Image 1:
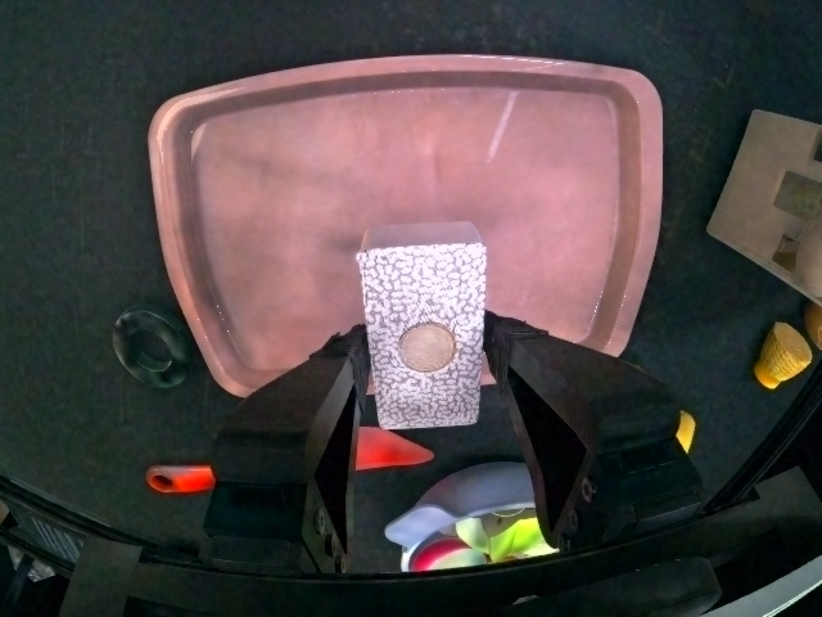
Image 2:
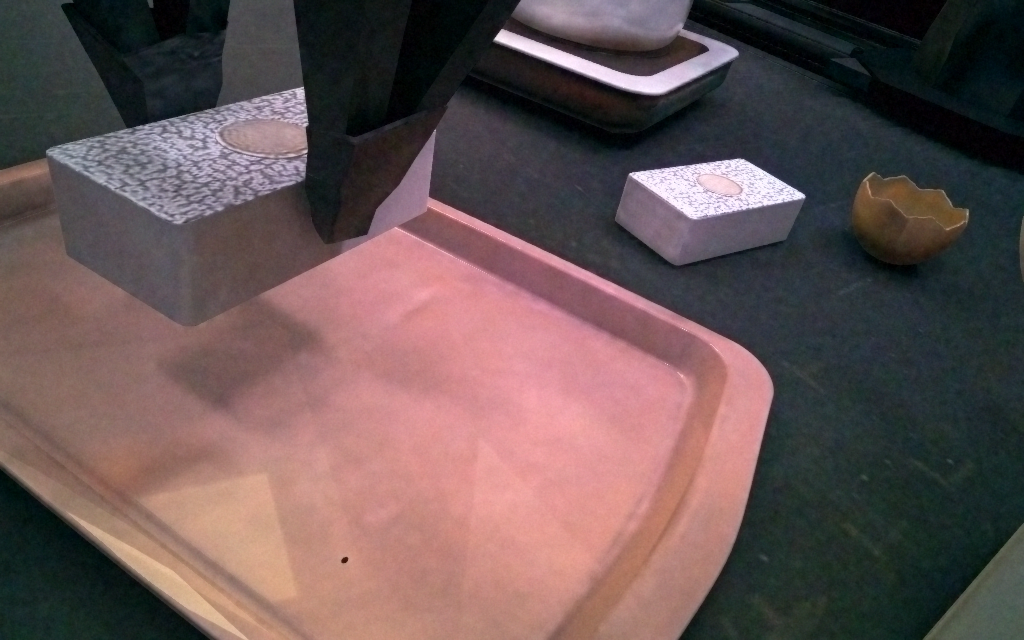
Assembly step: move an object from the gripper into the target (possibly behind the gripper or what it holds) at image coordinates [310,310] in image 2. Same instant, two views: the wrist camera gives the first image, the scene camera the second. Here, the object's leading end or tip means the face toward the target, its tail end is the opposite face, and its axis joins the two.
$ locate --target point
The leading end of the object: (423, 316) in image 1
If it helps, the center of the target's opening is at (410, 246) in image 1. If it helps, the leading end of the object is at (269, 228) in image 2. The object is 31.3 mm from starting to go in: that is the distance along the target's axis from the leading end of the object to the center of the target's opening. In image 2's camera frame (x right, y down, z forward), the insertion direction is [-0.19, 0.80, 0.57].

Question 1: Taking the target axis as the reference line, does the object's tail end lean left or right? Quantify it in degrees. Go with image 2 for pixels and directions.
1° left
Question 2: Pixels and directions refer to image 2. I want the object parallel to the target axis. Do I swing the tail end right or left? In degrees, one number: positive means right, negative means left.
+1
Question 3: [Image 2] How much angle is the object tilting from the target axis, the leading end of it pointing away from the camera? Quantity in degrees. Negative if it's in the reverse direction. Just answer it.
-1
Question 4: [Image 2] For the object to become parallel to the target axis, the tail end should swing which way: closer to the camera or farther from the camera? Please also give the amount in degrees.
1° closer
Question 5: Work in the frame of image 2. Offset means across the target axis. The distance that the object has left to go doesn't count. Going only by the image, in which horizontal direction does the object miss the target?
Leftward
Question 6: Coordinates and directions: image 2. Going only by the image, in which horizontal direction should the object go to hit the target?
Rightward
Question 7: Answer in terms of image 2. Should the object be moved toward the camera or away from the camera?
away from the camera
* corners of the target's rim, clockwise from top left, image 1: (150, 117), (645, 88), (608, 357), (221, 387)
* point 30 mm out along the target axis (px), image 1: (416, 276)
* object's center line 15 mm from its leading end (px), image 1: (426, 339)
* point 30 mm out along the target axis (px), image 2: (314, 209)
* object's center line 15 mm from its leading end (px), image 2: (267, 165)
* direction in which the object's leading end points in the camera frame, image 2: [-0.17, 0.81, 0.56]
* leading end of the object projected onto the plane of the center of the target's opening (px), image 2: (269, 339)
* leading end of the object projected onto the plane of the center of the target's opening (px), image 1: (417, 280)
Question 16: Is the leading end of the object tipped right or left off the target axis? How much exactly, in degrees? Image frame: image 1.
2° right
